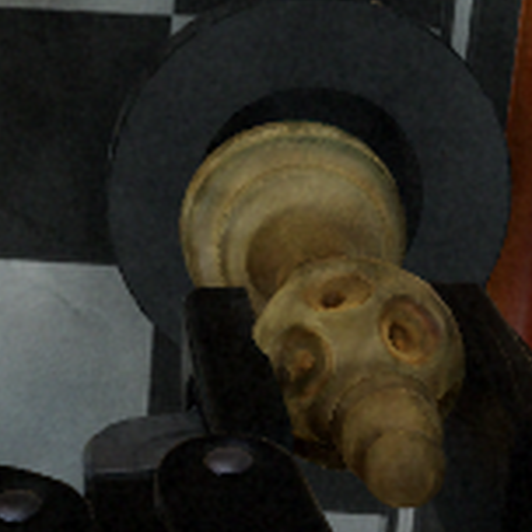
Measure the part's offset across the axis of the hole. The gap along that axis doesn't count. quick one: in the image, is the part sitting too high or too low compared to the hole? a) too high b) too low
a
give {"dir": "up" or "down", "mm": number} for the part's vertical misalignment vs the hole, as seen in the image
{"dir": "up", "mm": 1.3}
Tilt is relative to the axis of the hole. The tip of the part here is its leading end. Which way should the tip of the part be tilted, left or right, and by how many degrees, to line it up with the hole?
Right, 4 degrees
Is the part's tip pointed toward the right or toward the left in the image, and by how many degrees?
Toward the left, 4°
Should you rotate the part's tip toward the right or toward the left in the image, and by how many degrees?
Toward the right, 4°
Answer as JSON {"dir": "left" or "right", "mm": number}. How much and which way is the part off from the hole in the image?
{"dir": "left", "mm": 5.2}
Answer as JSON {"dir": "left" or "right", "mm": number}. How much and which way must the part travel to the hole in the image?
{"dir": "right", "mm": 5.2}
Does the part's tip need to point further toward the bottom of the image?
Yes
